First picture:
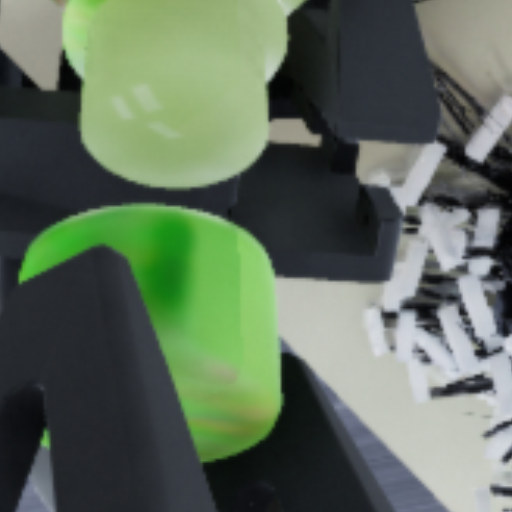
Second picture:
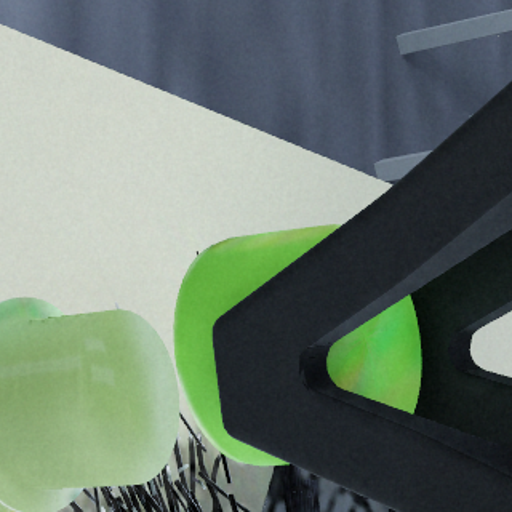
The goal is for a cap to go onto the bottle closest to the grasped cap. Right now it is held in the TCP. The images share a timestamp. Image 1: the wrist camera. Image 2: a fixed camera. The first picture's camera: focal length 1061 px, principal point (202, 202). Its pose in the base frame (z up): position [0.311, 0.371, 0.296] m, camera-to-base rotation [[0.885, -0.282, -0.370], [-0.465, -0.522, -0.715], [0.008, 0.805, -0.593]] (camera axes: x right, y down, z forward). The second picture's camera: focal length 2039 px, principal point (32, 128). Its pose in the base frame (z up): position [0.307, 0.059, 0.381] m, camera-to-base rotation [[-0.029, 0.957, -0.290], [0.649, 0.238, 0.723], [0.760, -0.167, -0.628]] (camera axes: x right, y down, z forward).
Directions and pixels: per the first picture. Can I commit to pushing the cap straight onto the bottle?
Not yet. Shift the cap 3 mm to the right and 3 mm toward the viewer. Then slide it straight on.

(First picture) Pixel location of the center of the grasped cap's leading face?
(148, 274)

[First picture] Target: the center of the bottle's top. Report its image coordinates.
(174, 131)

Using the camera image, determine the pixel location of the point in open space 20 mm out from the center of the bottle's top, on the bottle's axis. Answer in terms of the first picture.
(173, 262)

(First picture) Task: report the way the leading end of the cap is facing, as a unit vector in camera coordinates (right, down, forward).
[-0.01, -0.82, 0.57]

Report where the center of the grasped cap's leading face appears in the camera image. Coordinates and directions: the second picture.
(242, 351)

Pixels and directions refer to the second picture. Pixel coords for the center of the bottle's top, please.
(128, 396)

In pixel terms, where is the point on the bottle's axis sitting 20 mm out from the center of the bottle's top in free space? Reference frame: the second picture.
(248, 383)

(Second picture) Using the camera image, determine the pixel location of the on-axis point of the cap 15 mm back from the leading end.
(337, 338)

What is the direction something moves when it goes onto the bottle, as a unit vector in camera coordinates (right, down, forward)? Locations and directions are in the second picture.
[-0.76, 0.17, 0.63]

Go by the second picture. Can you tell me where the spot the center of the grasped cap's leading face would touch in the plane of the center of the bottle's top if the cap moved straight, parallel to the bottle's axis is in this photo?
(124, 365)

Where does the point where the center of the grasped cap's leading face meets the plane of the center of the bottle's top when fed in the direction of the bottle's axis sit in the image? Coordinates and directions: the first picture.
(151, 146)
